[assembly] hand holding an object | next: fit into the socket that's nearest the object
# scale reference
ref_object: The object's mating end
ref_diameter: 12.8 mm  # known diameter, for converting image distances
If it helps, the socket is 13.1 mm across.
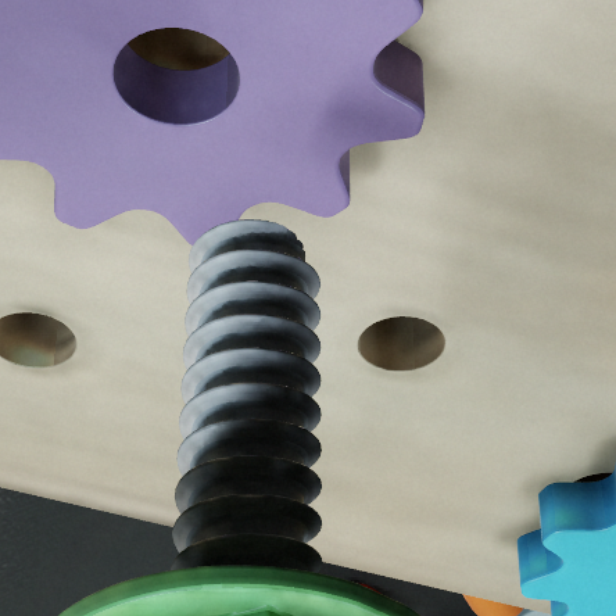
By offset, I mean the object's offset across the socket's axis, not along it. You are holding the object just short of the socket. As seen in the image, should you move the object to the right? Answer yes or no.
No

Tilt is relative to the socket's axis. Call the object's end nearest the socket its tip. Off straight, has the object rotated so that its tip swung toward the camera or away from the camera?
Away from the camera

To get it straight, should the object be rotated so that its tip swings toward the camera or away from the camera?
Toward the camera

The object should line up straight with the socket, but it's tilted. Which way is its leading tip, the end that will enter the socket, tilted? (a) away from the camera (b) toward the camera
a
